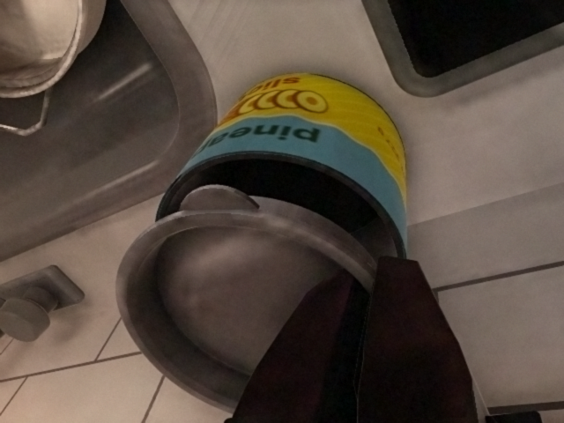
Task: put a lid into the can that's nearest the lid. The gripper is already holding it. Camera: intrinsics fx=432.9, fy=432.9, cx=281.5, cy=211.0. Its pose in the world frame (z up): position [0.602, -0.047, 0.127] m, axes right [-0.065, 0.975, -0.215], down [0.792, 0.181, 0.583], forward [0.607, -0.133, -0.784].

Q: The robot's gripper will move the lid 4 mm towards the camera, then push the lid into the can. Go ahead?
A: No. Swing the lid's tail end 3° away from the camera, pivoting on its leading end. Then make that move, and push it straight in.
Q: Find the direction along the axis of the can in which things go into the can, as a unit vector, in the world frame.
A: [0.00, 0.00, -1.00]
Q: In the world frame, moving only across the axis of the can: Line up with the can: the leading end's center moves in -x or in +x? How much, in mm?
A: -x, 4 mm
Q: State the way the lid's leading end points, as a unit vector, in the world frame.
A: [0.06, 0.01, -1.00]
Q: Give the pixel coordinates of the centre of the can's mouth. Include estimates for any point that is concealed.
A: x=274, y=264
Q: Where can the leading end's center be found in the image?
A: x=265, y=299
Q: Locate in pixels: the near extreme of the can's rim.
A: x=307, y=166
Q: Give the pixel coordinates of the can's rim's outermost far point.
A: x=251, y=333
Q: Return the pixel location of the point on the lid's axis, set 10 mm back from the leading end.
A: x=253, y=330
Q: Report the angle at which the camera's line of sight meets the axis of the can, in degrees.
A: 45°
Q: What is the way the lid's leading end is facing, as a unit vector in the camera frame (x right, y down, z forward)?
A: [0.22, -0.54, 0.81]
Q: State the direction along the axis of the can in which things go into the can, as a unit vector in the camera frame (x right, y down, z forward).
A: [0.21, -0.58, 0.78]
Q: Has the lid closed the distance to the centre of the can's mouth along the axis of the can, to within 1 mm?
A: No
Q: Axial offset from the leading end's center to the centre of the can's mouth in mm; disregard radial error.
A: 8 mm
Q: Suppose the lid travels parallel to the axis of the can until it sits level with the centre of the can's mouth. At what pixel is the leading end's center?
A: x=272, y=276
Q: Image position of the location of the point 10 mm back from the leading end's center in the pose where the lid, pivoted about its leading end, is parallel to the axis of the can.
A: x=254, y=332
